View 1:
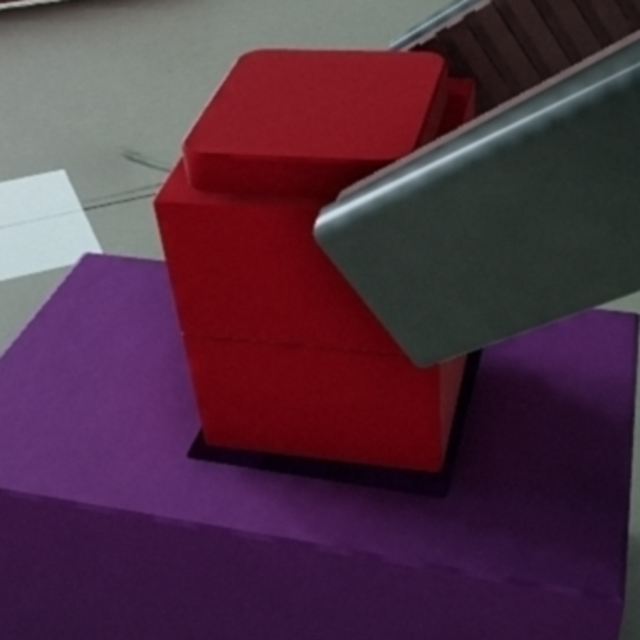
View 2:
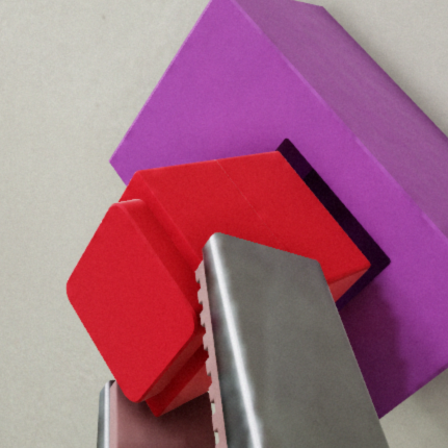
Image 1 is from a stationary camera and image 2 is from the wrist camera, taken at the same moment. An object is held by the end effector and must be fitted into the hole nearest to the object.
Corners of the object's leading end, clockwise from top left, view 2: (277, 149), (372, 265), (287, 350), (209, 242)
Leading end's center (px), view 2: (282, 252)

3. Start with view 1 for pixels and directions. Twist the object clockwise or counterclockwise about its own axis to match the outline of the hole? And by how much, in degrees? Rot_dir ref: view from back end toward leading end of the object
Clockwise, 1 degree
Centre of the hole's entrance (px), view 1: (344, 394)
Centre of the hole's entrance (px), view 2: (288, 248)
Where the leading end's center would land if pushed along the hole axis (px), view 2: (290, 249)
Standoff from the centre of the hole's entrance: 3 mm
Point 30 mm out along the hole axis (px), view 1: (337, 209)
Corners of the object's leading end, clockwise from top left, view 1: (269, 300), (475, 317), (441, 473), (204, 445)
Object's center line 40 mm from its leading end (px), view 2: (138, 300)
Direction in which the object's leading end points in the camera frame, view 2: [0.64, -0.14, 0.75]

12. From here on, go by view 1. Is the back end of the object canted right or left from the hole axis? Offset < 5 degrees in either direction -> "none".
none
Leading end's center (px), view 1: (346, 378)
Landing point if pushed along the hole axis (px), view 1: (346, 394)
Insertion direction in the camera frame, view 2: [0.59, -0.12, 0.80]
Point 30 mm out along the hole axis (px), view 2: (199, 278)

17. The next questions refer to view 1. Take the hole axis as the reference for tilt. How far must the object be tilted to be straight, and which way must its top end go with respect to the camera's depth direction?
3 degrees, top end away from the camera

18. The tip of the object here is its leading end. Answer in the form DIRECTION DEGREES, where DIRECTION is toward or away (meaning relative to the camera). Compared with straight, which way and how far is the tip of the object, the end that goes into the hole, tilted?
away 3
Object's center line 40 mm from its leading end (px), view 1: (320, 124)

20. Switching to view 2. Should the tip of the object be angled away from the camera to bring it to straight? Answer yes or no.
yes

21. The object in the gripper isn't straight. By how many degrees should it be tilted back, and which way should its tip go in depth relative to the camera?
4°, tip away from the camera
